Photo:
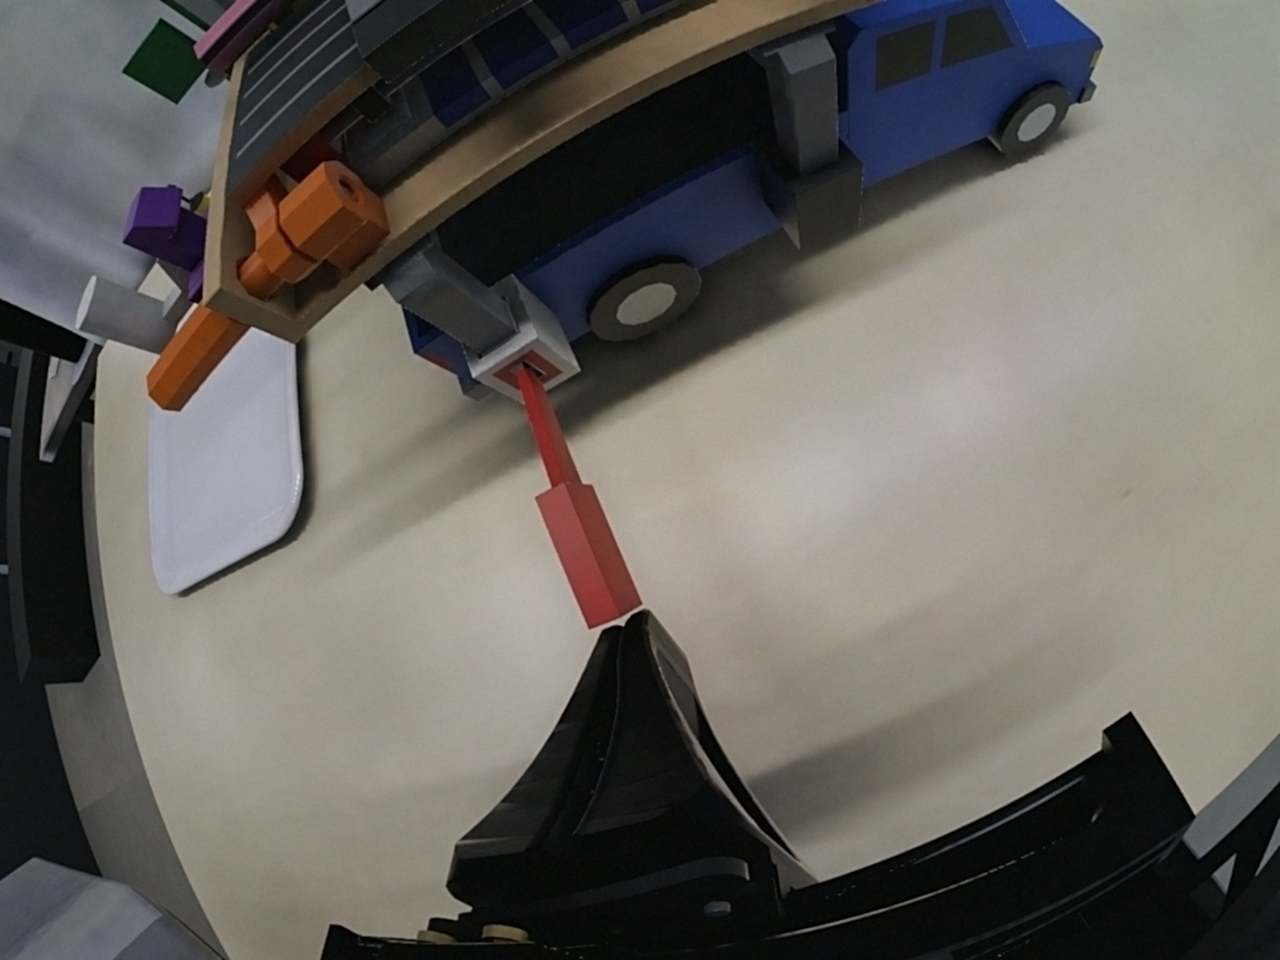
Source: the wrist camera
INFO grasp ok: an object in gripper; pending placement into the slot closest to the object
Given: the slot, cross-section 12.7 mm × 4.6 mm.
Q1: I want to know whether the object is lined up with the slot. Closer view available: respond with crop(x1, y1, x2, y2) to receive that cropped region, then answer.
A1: crop(440, 330, 610, 500)
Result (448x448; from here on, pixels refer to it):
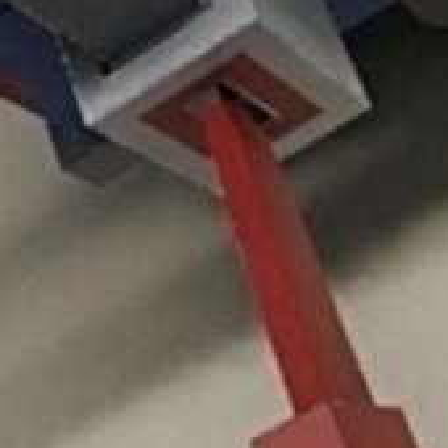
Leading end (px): (224, 107)
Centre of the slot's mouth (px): (234, 113)
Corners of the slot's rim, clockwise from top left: (186, 106), (224, 83), (279, 120), (243, 141)
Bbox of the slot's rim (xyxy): [186, 83, 279, 141]
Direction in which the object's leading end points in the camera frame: [-0.39, -0.91, 0.16]
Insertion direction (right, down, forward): [-0.38, -0.89, 0.25]
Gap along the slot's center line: 2.4 mm
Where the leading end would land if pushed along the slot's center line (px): (217, 89)
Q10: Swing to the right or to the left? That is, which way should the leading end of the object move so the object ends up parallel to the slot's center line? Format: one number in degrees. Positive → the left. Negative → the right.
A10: -0.6
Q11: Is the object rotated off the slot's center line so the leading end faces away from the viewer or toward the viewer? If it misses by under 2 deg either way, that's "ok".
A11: Toward
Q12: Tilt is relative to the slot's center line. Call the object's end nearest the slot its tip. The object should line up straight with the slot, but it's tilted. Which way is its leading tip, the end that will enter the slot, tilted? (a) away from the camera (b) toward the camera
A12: b
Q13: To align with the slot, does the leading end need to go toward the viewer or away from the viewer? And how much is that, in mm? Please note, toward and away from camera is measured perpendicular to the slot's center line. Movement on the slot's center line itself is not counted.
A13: 6.4 mm away
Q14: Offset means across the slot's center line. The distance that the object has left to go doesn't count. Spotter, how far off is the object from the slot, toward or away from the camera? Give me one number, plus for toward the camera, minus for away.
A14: +6.4 mm
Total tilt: 5.0 deg
